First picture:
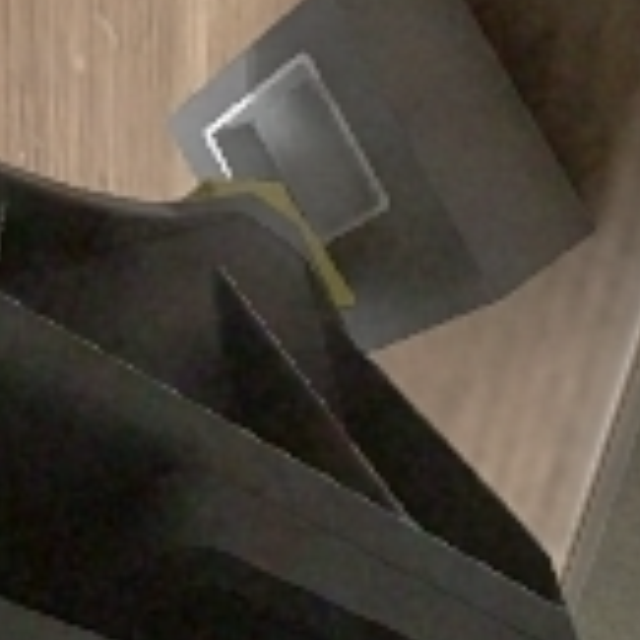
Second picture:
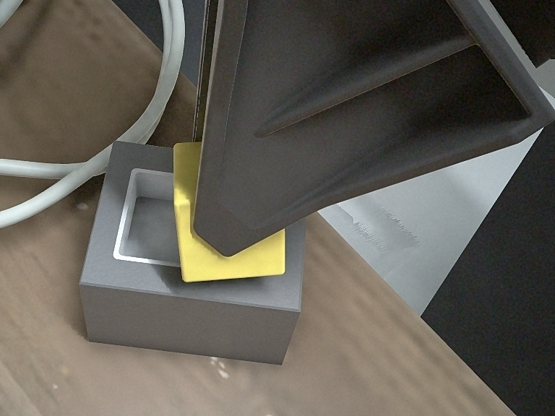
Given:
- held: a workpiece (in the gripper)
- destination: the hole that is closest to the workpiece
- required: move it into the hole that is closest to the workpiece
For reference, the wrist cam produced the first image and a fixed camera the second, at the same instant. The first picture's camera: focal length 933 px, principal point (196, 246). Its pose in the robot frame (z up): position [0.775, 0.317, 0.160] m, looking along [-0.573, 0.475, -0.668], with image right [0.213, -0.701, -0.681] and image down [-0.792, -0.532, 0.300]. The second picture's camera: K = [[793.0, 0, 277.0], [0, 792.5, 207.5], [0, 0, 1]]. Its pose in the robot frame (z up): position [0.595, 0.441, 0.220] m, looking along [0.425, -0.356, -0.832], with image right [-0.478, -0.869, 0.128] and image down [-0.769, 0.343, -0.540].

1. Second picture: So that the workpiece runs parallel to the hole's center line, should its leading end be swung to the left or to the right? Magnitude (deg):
8° left

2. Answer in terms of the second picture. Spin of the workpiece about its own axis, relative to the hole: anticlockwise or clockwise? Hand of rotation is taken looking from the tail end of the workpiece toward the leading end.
Anticlockwise

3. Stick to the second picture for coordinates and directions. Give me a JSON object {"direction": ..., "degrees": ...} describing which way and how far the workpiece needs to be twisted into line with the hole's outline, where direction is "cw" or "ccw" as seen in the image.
{"direction": "cw", "degrees": 9}

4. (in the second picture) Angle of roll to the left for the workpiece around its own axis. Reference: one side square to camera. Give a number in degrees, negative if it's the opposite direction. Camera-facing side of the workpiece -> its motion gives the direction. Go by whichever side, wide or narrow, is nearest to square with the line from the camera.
-1

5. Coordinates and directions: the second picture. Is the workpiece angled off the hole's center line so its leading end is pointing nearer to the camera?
Yes

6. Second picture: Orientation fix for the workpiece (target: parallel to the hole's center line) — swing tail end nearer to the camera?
Yes

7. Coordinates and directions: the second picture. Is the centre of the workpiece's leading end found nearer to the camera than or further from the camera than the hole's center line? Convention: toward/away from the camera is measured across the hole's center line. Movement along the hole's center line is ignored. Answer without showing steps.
Nearer

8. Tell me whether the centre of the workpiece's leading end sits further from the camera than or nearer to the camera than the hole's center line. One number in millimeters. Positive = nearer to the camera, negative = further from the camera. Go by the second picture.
+11.7
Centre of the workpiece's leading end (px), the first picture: (266, 280)
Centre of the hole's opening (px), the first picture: (290, 166)
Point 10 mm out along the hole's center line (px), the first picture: (253, 180)
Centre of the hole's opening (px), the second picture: (177, 218)
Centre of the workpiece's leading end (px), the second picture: (231, 247)
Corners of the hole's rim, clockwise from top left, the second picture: (135, 171), (231, 184), (220, 268), (117, 255)
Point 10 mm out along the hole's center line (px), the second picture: (177, 198)
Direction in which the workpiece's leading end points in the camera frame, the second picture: [0.01, 0.79, 0.62]
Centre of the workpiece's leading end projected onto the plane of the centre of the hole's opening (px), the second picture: (229, 261)
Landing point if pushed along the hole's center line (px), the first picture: (292, 266)
